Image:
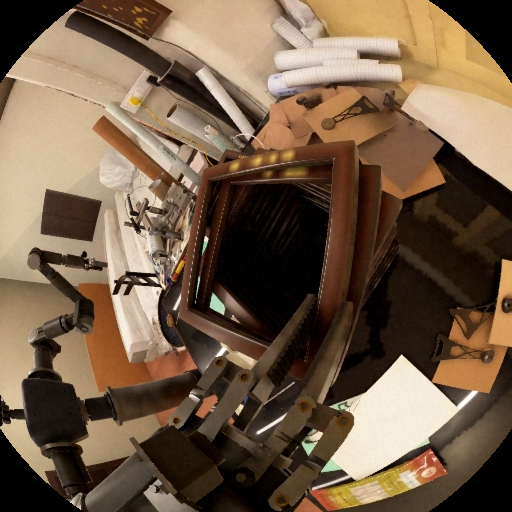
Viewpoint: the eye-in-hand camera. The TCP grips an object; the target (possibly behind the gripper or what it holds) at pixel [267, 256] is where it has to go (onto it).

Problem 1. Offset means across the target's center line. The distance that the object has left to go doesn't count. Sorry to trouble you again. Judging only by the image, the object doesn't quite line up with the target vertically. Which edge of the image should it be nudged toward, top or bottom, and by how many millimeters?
Bottom, 2.9 mm
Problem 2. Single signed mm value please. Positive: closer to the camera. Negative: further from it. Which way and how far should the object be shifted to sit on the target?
10.8
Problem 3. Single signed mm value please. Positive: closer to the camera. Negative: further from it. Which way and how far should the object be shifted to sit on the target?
10.8
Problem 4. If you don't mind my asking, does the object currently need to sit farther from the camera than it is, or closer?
closer
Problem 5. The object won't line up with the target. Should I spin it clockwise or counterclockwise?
Spin it 4° clockwise.
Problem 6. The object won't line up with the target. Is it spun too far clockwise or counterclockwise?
It's spun 4° too far counterclockwise.
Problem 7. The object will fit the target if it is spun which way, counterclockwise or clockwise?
clockwise
